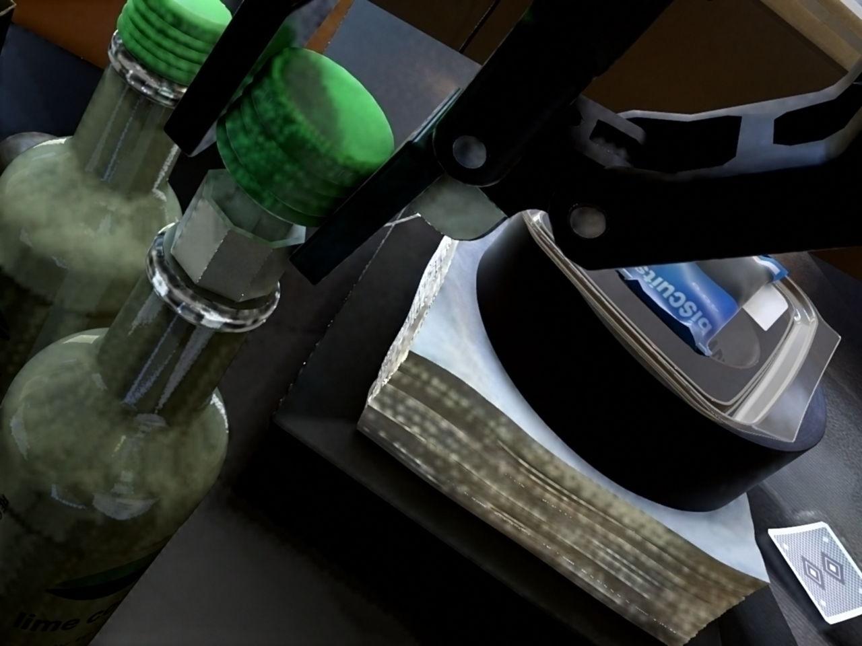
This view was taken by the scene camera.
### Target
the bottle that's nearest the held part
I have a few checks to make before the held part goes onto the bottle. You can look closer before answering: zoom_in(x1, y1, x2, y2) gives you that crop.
zoom_in(80, 50, 390, 360)
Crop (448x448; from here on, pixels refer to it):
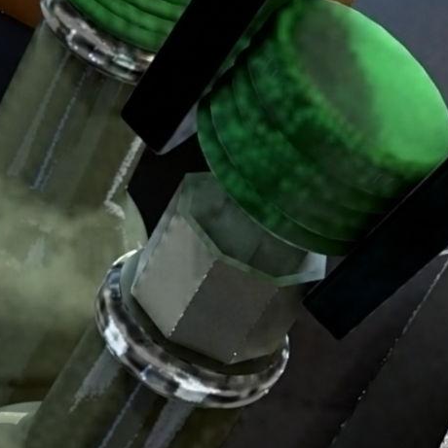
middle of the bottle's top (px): (255, 226)
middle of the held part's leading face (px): (285, 175)
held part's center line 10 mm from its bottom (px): (335, 121)
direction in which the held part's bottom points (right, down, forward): [-0.67, 0.51, 0.54]
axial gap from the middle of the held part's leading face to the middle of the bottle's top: 8.3 mm
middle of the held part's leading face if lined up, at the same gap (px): (286, 175)
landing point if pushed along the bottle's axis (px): (255, 225)
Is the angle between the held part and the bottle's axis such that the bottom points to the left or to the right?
left
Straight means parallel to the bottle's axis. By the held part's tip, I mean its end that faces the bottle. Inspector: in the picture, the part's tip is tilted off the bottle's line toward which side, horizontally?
Left
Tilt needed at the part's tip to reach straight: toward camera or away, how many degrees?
Toward, 4°
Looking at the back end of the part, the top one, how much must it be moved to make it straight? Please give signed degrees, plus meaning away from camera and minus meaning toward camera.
+4°
